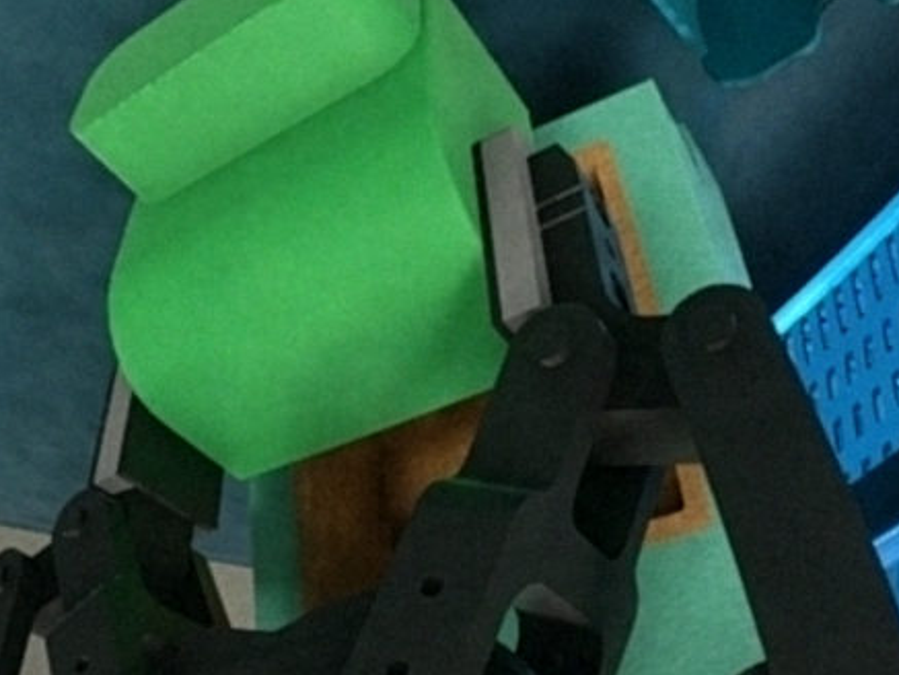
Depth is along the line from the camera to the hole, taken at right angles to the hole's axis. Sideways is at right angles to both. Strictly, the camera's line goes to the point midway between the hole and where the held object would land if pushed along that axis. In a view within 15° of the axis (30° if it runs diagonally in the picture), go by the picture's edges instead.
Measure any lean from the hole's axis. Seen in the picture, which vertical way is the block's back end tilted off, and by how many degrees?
Up, 7°
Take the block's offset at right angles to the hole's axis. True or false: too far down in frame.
False
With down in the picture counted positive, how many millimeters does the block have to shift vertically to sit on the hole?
6 mm
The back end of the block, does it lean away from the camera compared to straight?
Yes
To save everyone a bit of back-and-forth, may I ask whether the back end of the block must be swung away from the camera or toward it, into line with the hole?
Toward
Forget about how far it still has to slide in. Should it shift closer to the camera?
Yes
